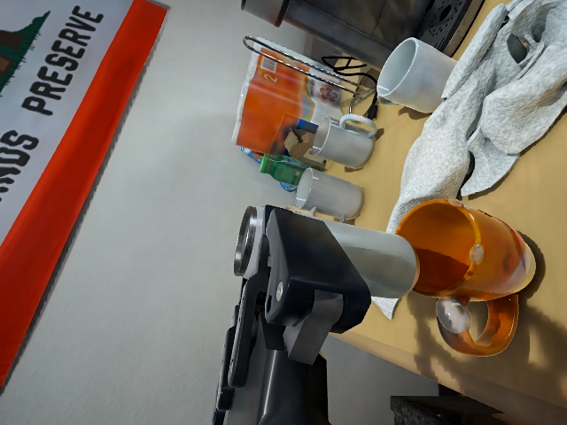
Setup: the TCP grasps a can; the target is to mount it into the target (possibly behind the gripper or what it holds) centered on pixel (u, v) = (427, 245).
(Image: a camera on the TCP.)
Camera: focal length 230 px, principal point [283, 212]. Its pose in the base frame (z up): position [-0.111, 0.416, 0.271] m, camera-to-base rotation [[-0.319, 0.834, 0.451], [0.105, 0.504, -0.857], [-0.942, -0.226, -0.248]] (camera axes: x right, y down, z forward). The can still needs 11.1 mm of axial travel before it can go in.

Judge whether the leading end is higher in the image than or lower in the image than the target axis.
Lower

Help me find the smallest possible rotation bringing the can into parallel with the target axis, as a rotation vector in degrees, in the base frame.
[2, 0, 0]

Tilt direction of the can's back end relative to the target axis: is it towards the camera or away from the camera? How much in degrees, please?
2 degrees towards

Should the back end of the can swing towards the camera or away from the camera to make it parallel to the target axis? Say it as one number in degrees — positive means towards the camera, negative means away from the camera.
-2

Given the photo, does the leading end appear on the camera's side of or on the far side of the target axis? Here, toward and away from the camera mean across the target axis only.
Far side

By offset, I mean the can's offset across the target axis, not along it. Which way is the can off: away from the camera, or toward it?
away

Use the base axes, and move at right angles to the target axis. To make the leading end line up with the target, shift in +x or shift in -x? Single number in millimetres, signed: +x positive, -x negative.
-29

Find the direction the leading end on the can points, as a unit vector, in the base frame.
[0.00, -0.04, -1.00]

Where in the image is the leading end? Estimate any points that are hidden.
[399, 266]

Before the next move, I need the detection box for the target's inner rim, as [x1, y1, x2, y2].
[394, 202, 474, 291]

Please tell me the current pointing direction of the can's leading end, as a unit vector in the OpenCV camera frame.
[0.94, 0.20, 0.28]

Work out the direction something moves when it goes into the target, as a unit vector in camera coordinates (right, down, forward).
[0.94, 0.23, 0.25]

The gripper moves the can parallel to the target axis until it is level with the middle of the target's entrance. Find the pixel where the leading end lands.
[408, 268]

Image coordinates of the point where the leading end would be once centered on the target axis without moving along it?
[417, 243]

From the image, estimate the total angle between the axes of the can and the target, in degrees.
2
